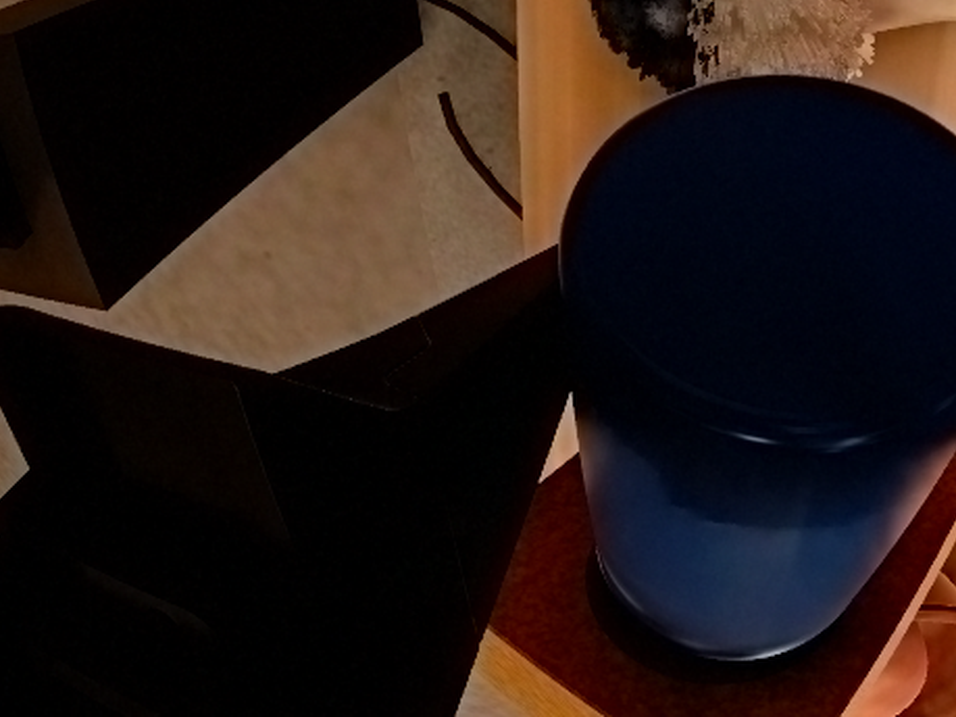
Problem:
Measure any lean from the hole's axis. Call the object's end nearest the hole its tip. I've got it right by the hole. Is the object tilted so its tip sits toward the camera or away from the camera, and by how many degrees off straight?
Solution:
Tip away from the camera, 20°
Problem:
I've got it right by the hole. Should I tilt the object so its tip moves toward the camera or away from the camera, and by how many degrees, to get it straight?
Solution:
Tip toward the camera, 20°
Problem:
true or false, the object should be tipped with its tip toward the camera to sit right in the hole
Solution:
true
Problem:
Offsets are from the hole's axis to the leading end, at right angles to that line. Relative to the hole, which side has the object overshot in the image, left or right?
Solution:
Right
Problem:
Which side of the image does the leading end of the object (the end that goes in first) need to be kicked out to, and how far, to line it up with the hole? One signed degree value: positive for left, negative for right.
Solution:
-2°
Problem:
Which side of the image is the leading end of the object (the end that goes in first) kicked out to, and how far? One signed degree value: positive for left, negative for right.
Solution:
2°
